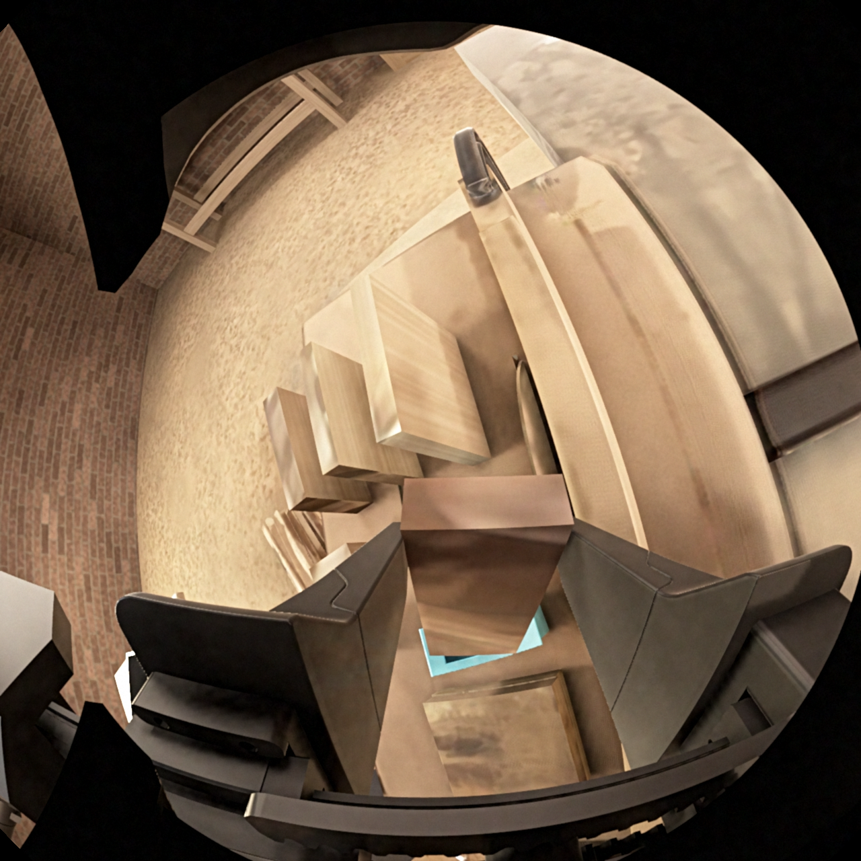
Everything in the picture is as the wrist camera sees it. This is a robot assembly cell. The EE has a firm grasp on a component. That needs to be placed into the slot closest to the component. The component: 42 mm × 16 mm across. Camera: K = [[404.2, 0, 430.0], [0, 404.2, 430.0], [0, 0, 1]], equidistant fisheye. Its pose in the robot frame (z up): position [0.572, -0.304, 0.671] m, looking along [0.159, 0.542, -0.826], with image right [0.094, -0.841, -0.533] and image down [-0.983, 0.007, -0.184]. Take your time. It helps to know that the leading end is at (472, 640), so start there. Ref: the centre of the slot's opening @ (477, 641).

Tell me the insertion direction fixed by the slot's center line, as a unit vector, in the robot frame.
[-0.34, 0.40, -0.85]
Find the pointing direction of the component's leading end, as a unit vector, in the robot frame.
[-0.60, 0.33, -0.73]
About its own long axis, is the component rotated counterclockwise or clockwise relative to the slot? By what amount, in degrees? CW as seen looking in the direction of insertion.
Clockwise, 15 degrees
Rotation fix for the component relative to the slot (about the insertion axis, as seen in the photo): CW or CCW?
CCW
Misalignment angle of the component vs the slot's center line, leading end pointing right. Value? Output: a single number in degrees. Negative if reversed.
-1
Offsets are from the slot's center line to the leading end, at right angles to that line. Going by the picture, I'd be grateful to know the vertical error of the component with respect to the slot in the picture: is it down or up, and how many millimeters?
Up, 0.9 mm
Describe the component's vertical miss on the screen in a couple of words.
Too far up
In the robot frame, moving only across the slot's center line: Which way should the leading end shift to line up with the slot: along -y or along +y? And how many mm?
-y, 3.3 mm
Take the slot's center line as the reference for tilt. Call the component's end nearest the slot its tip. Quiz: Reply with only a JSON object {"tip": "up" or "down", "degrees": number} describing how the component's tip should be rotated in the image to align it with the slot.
{"tip": "up", "degrees": 17}
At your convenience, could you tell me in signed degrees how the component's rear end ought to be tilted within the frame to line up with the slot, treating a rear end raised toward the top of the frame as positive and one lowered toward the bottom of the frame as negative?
-17°
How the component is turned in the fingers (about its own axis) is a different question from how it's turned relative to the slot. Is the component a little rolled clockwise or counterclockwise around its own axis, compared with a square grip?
Clockwise
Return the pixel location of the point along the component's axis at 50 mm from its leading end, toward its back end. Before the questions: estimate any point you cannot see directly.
(476, 604)
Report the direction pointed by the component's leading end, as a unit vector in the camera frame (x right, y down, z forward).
[0.06, 0.72, 0.69]
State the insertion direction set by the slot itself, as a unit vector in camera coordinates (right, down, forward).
[0.09, 0.49, 0.87]
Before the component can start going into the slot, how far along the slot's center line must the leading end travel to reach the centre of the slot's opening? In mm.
Hard to tell when looking along the axis: roughly 15 to 41 mm. A side view would settle it.
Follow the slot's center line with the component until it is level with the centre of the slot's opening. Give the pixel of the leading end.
(471, 640)
